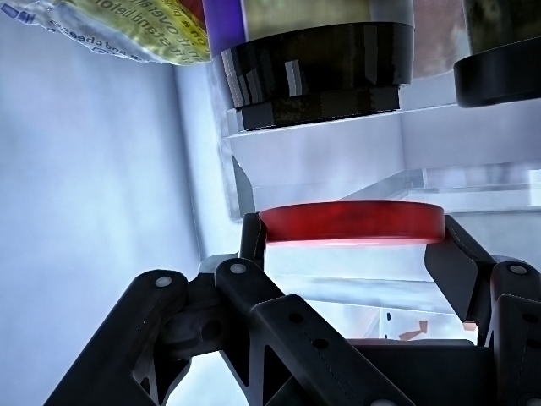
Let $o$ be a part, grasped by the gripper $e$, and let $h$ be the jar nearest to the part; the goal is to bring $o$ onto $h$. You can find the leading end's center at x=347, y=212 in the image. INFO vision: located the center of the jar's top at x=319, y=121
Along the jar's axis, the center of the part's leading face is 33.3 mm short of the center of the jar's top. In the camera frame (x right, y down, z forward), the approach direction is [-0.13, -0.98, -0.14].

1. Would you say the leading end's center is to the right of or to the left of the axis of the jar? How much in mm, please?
6.4 mm right
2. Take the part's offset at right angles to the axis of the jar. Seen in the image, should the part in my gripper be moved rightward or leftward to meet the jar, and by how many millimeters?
Leftward, 6.4 mm
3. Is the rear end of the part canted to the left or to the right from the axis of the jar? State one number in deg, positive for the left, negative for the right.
5
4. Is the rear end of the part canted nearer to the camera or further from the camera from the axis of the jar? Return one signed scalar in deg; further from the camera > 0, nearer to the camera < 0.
-17
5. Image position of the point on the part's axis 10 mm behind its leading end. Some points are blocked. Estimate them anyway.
x=348, y=241
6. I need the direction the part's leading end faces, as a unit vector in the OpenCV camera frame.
[-0.01, -0.99, 0.13]
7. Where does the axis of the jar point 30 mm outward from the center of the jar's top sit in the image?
x=328, y=204
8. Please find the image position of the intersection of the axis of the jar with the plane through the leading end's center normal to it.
x=329, y=213
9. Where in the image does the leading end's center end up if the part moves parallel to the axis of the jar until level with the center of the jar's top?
x=337, y=118
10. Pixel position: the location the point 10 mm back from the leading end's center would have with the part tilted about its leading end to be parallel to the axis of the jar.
x=350, y=240
